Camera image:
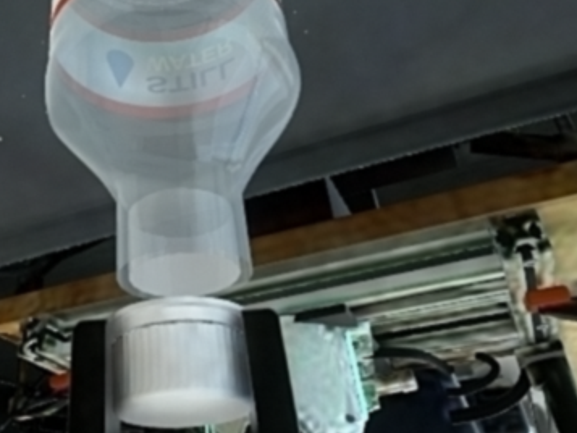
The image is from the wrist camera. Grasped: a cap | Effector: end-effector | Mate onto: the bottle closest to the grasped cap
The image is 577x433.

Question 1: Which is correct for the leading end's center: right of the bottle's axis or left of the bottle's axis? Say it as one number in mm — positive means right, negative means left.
-1.8
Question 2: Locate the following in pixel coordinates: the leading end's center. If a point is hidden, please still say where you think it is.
(178, 319)
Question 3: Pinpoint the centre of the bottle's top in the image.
(184, 276)
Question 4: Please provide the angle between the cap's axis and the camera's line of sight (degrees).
72 degrees
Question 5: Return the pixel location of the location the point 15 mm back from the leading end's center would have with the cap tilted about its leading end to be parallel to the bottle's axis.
(183, 404)
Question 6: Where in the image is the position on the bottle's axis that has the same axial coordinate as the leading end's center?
(187, 319)
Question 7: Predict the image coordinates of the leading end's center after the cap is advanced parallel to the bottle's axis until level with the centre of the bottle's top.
(175, 277)
